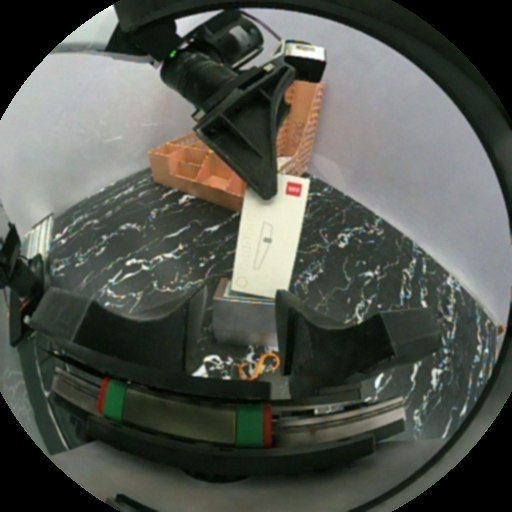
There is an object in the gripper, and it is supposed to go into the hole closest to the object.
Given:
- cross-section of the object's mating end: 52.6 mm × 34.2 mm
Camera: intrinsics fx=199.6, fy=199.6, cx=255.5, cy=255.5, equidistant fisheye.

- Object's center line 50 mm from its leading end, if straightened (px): [265, 239]

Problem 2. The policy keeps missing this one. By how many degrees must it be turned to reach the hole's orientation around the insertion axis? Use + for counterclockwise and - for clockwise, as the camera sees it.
8°

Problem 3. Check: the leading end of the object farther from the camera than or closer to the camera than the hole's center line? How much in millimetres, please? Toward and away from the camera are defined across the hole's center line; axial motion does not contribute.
Can't tell exactly from this view: somewhere between 12.0 mm closer and 0.0 mm. I'd look again from closer, or from another side.
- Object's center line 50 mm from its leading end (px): [268, 240]
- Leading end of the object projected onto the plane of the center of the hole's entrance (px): [259, 293]
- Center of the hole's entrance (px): [255, 290]

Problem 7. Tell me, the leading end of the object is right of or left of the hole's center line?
Right
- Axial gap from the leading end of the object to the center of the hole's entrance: 5.7 mm
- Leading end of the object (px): [259, 288]

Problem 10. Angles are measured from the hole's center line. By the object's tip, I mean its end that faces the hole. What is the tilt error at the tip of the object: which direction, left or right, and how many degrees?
Left, 3°

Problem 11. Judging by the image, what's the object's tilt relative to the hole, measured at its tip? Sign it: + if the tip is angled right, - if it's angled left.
-3°
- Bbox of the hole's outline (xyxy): [227, 282, 284, 300]
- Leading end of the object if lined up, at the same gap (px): [256, 285]
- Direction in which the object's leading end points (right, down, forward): [-0.16, 0.95, 0.25]
